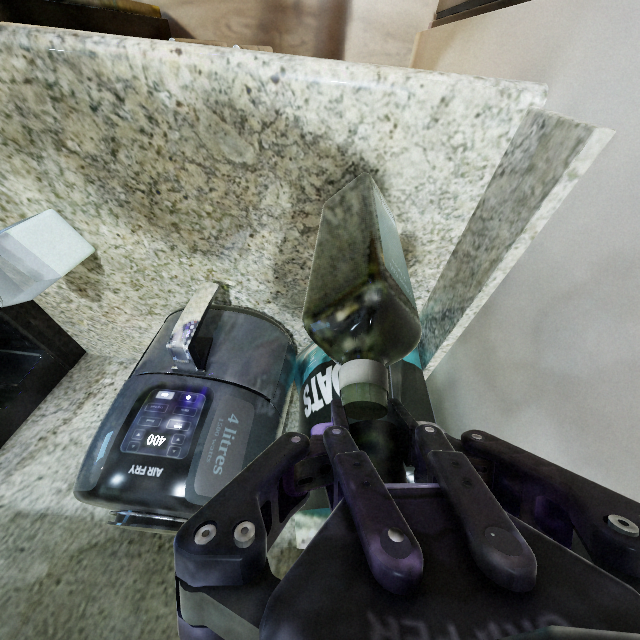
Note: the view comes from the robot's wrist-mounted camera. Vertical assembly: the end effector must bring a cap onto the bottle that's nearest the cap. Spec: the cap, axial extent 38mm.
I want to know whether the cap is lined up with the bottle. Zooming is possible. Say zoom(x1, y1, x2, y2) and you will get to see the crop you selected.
zoom(310, 380, 410, 480)
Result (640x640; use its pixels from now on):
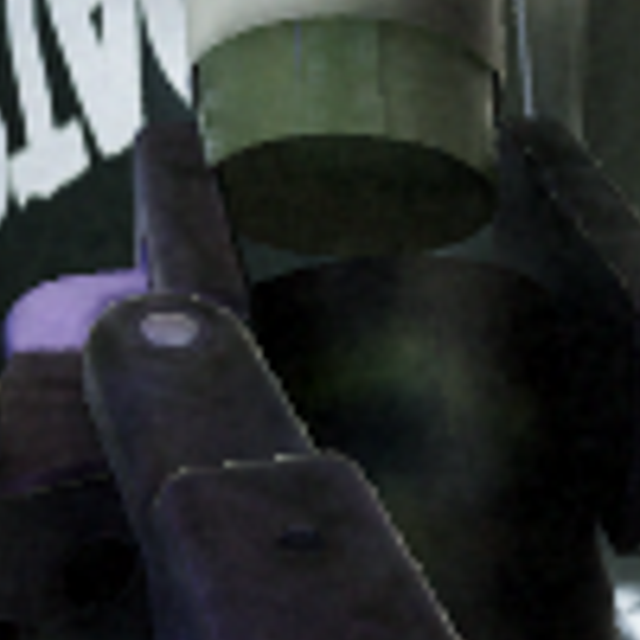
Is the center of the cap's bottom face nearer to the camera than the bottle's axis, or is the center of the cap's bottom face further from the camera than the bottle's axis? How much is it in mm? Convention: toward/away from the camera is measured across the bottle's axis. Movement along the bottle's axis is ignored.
3.8 mm further
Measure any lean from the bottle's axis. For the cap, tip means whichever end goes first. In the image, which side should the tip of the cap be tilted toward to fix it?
Right
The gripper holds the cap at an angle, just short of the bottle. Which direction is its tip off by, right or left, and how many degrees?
Left, 6 degrees
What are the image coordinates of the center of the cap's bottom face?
(379, 323)
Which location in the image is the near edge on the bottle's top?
(342, 132)
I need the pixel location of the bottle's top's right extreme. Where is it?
(499, 204)
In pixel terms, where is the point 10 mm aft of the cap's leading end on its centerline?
(396, 443)
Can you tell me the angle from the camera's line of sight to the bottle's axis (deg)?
66
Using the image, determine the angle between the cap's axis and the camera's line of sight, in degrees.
70
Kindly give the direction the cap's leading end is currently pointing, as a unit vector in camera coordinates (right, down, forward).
[-0.01, -0.72, 0.69]
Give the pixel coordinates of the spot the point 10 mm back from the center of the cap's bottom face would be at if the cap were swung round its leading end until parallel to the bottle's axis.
(384, 443)
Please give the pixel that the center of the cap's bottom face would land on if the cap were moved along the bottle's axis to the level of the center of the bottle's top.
(375, 218)
